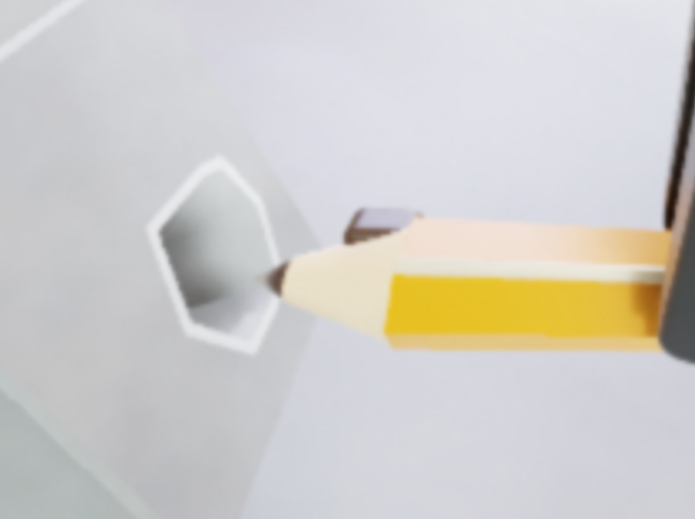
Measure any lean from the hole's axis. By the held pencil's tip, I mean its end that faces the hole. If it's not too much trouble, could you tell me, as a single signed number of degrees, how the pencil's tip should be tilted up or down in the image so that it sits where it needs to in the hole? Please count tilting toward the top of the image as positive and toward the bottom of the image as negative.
-22°

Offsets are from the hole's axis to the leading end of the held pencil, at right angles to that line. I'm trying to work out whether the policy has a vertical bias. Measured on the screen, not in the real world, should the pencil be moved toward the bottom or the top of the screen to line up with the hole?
Top

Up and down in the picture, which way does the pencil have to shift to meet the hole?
Up

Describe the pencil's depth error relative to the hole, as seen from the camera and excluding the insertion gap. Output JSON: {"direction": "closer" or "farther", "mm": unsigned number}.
{"direction": "closer", "mm": 4.6}

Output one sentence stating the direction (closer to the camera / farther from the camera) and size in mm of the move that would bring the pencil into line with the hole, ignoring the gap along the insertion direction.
Move it 4.6 mm farther from the camera.

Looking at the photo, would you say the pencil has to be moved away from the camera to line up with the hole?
Yes

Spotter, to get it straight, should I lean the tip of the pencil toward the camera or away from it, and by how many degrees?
Away from the camera, 9°

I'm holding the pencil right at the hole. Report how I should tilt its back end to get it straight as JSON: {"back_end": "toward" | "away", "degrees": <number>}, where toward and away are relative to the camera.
{"back_end": "toward", "degrees": 9}
